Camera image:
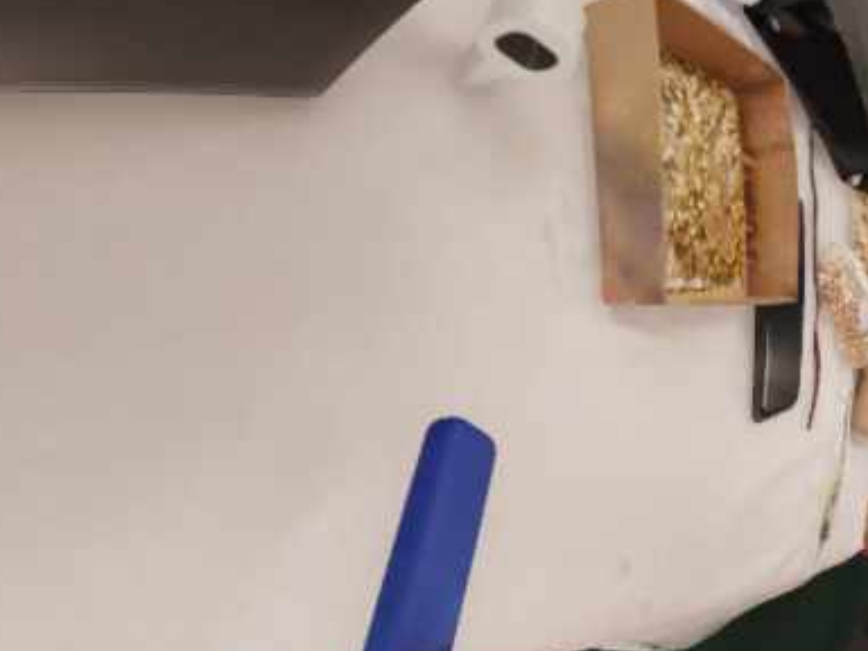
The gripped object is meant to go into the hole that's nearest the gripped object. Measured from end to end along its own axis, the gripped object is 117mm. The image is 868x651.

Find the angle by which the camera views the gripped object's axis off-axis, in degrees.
62
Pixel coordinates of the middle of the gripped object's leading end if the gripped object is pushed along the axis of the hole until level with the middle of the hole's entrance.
[562, 61]
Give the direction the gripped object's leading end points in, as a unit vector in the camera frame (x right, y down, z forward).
[0.21, -0.79, 0.58]
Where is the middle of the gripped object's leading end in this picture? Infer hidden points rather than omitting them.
[465, 426]
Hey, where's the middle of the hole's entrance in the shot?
[526, 52]
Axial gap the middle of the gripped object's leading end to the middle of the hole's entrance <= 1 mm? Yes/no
No
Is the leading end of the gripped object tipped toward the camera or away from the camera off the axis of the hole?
Away
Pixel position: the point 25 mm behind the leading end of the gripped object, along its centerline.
[442, 512]
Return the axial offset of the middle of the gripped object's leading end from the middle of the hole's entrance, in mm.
118.8
